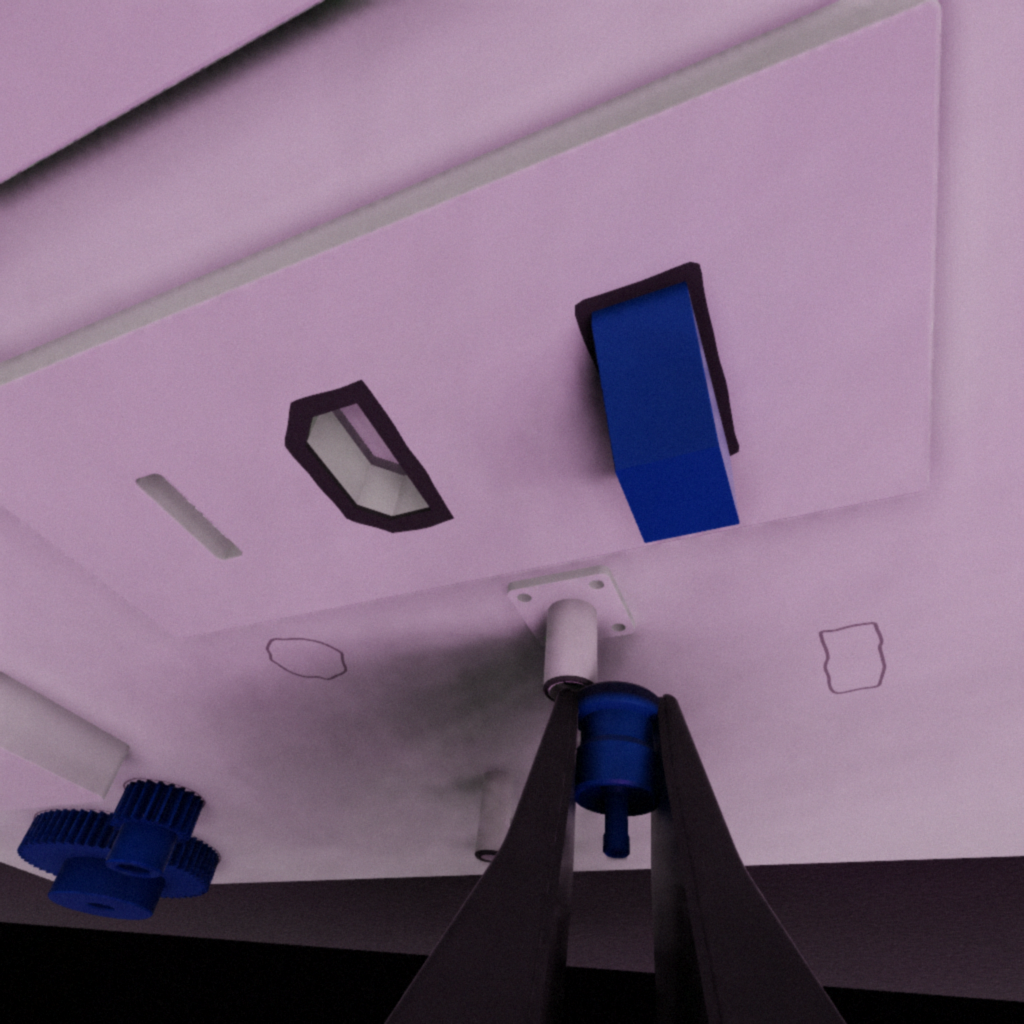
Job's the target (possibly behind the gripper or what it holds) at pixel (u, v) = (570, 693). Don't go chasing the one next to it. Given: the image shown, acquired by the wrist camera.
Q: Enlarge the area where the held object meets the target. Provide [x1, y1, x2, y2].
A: [470, 670, 750, 950]
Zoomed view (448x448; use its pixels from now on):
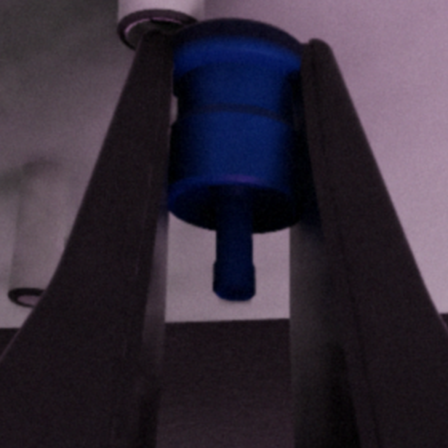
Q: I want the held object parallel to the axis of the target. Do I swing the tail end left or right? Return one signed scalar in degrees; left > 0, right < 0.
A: -2
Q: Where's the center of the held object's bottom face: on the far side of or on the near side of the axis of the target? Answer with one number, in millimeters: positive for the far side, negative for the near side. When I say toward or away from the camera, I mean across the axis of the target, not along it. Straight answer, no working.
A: 1.6
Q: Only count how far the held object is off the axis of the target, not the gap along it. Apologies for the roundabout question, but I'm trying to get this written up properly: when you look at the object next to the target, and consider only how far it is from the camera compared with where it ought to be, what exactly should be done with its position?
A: Move it closer to the camera
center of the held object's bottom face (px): (234, 52)
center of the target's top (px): (160, 36)
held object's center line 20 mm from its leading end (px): (234, 274)
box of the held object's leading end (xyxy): [163, 15, 307, 85]
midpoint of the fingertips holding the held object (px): (240, 81)
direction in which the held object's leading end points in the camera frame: [0.11, -0.72, 0.68]
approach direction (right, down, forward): [0.08, -0.72, 0.69]
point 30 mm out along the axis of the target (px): (151, 394)
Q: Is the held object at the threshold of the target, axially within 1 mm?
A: yes
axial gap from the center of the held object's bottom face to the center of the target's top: 0.5 mm
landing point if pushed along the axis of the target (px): (234, 47)
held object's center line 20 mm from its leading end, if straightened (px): (241, 274)
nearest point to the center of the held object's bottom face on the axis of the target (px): (160, 41)
